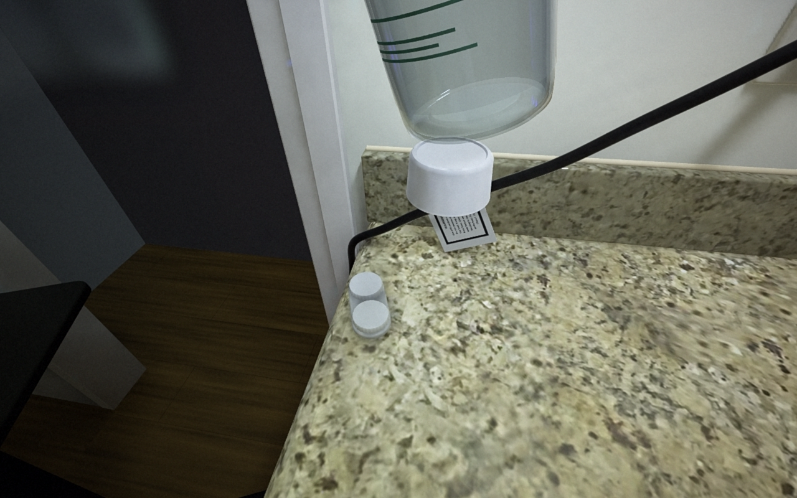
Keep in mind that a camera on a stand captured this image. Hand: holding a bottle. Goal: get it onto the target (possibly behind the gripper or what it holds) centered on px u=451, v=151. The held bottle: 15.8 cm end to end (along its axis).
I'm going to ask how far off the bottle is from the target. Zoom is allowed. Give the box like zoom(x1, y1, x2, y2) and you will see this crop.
zoom(370, 0, 610, 240)
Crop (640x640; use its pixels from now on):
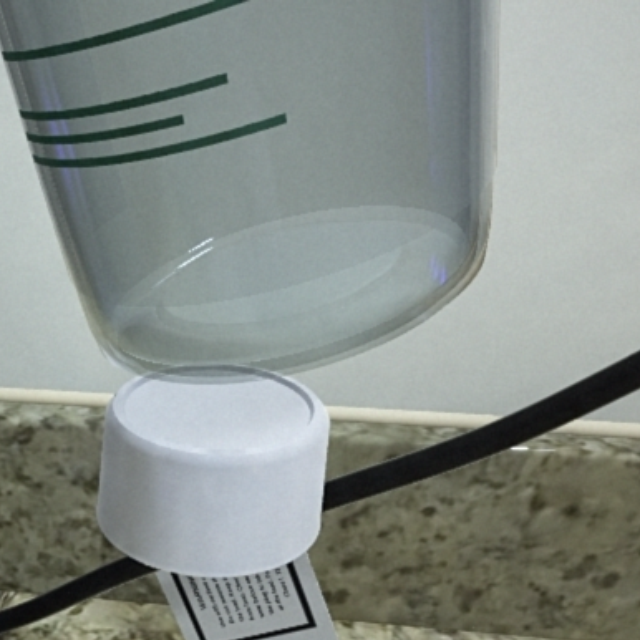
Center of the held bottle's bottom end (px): (280, 295)
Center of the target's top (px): (217, 403)
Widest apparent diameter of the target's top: 219 px
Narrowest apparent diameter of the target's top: 96 px
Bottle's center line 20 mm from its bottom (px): (258, 146)
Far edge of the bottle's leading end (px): (281, 229)
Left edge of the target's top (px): (109, 396)
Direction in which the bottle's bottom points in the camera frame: [0.29, 0.72, 0.64]
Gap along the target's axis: 14 mm
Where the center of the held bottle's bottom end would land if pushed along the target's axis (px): (267, 389)
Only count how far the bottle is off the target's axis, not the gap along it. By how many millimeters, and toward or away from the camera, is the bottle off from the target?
6 mm away from the camera.
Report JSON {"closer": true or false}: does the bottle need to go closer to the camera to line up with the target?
{"closer": true}
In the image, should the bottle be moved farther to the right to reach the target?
No
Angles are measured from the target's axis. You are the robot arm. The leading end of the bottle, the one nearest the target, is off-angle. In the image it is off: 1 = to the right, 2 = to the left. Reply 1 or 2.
1
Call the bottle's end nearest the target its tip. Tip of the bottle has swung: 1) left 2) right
2
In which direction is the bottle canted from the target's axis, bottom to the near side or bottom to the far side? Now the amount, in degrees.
Far side, 3°
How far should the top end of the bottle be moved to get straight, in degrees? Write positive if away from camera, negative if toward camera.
+3°
